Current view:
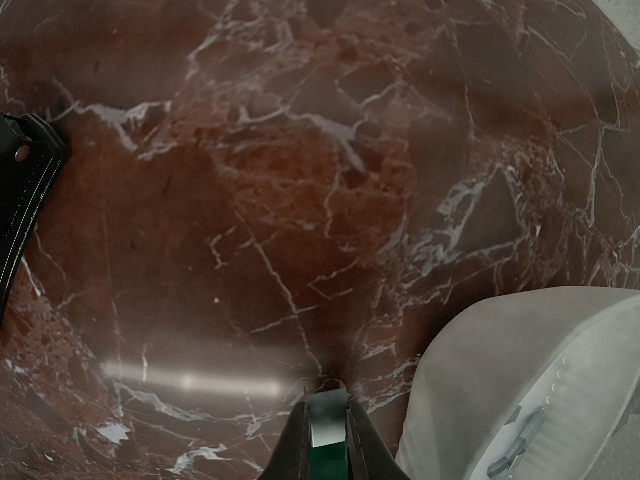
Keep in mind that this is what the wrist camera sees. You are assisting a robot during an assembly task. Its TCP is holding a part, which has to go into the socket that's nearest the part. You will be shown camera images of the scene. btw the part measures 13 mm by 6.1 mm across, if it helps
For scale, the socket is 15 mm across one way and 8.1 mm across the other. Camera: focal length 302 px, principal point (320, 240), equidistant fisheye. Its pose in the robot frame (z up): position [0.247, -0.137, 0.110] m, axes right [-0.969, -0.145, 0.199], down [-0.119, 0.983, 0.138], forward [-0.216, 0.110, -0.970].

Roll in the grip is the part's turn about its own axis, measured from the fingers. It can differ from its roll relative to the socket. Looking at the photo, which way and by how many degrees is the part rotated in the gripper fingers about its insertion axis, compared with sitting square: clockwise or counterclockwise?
counterclockwise, 13°
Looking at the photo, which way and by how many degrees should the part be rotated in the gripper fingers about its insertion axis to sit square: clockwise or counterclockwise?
clockwise, 13°
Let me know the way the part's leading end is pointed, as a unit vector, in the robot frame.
[-0.19, 0.98, 0.08]
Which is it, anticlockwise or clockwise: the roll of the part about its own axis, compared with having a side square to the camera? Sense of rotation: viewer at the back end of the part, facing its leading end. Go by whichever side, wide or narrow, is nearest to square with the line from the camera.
Anticlockwise
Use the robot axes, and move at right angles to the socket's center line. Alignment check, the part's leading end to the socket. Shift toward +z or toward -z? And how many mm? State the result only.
2 mm -z
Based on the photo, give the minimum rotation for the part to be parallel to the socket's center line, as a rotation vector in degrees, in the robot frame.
[-4, -1, -3]
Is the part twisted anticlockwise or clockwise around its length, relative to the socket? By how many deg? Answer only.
15° anticlockwise
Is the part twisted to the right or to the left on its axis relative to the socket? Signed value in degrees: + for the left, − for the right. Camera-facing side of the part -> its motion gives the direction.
-15
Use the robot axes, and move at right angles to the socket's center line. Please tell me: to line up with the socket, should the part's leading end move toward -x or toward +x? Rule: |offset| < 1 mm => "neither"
neither
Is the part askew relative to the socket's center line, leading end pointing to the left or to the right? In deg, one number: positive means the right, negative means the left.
4
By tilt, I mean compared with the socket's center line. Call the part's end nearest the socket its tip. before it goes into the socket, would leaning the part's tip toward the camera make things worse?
yes
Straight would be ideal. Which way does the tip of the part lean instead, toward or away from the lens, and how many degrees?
Toward the lens, 4°
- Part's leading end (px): (327, 438)
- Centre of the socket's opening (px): (326, 452)
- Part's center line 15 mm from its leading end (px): (325, 406)
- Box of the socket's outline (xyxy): [306, 444, 346, 459]
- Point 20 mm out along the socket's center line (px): (327, 415)
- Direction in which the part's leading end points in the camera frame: [0.05, 1.00, 0.07]
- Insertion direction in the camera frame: [-0.01, 0.99, 0.14]
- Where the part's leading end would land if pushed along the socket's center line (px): (327, 455)
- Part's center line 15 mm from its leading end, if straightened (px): (328, 408)
